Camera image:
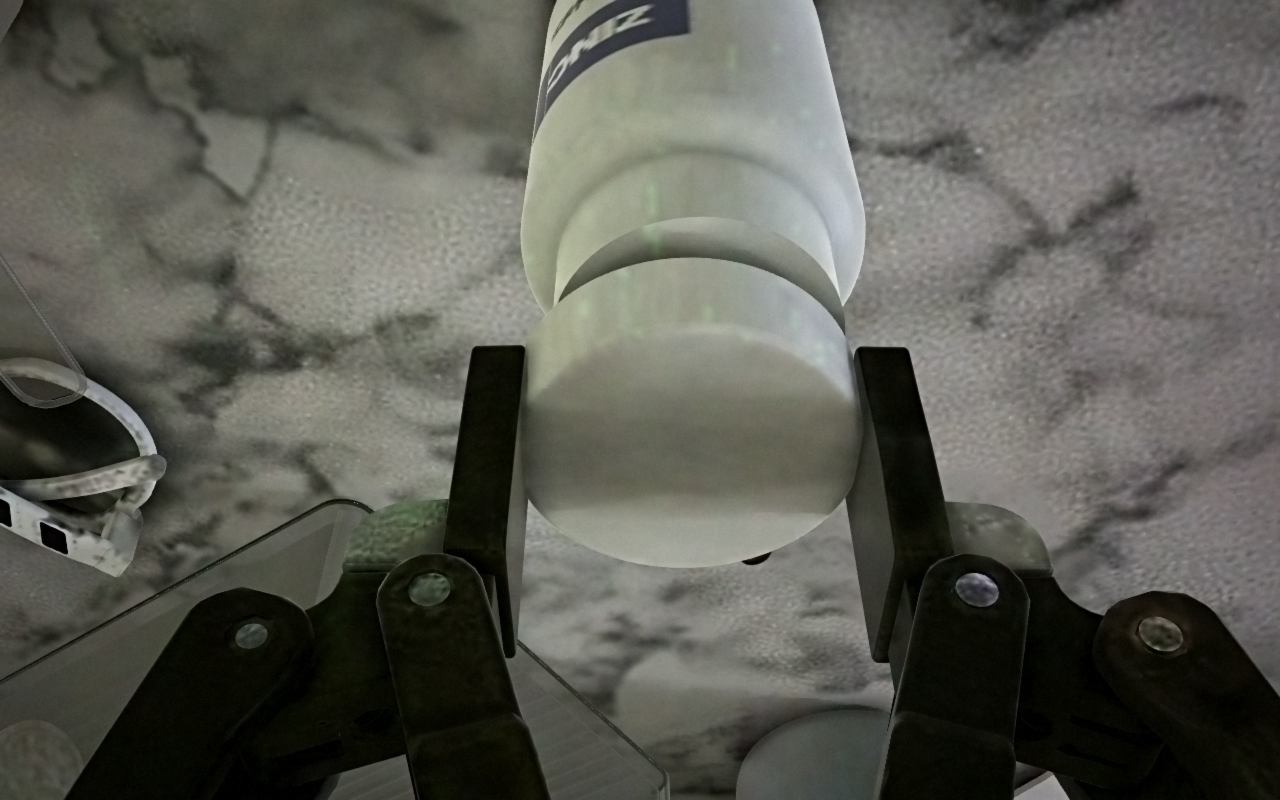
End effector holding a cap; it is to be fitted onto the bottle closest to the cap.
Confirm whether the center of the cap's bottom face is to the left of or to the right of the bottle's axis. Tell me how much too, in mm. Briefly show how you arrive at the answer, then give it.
Leading end at (685, 389), bottle at (698, 342)
Gap along the axis ≈ 3.0 mm
Pushed straight on, it lands at (685, 376)
Its miss has a component of 14.8 px left
Scale that way ≈ 7.16 px/mm
Offset = 14.8 / 7.16 = 2.1 mm
=> left, 2.1 mm
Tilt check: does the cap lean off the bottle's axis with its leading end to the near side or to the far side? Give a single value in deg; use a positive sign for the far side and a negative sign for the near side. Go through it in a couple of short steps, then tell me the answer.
If it were straight, the cap would be seen about 39° from end-on
It's seen about 43° from end-on
Its rear end leans 43 - 39 = 4° to the far side, so its leading end points to the near side
=> -4
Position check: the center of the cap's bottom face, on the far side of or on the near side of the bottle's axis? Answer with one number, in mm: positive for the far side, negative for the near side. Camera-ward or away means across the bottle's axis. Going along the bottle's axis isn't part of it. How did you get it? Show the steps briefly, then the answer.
Leading end at (685, 389), bottle at (698, 342)
Gap along the axis ≈ 3.0 mm
Pushed straight on, it lands at (685, 376)
Its miss has a component of 33.0 px to the far side
Scale that way ≈ 5.66 px/mm
Offset = 33.0 / 5.66 = 5.8 mm
=> +5.8
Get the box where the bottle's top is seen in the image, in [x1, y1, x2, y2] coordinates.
[552, 217, 846, 451]
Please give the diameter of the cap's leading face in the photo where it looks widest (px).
338 px
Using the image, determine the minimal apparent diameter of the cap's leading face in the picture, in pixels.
245 px
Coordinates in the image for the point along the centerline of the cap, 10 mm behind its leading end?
(687, 440)
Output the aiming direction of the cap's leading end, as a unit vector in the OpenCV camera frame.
[-0.01, -0.69, 0.72]
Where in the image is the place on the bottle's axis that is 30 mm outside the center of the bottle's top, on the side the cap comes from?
(706, 491)
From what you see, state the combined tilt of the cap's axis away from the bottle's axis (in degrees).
4 deg
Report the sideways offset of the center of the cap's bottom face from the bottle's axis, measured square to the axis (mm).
6.2 mm
